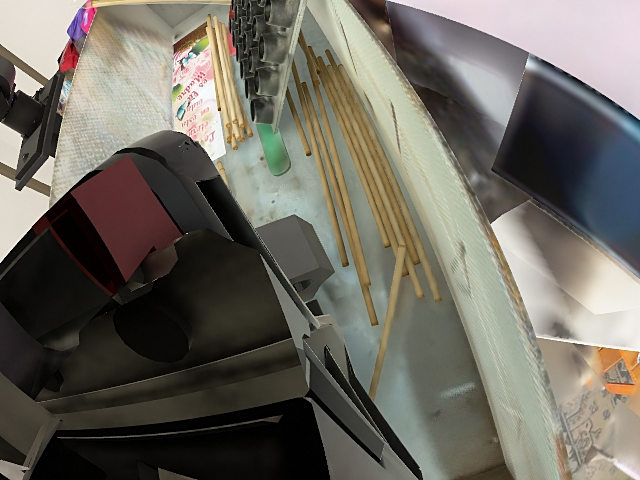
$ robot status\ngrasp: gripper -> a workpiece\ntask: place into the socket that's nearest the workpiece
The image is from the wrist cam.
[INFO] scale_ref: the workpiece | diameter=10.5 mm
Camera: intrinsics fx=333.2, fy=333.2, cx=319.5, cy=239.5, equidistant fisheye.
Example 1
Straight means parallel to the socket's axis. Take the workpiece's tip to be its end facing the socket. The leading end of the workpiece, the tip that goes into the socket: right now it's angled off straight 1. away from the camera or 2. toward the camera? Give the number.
2
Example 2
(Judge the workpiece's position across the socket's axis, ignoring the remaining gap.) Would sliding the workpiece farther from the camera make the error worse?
Yes
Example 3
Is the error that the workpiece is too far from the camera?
Yes
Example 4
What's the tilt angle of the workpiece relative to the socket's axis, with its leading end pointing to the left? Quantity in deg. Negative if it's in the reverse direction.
0
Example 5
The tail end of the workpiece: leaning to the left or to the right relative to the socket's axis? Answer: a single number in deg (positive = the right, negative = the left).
0
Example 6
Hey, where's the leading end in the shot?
x=305, y=304
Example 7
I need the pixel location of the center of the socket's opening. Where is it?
x=297, y=287
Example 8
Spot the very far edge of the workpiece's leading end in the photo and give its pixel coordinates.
x=306, y=305
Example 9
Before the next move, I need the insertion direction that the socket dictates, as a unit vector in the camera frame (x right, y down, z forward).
[-0.41, -0.84, 0.36]
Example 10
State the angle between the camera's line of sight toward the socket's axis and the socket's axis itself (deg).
75 degrees
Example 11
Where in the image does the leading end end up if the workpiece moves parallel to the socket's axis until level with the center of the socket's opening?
x=300, y=292
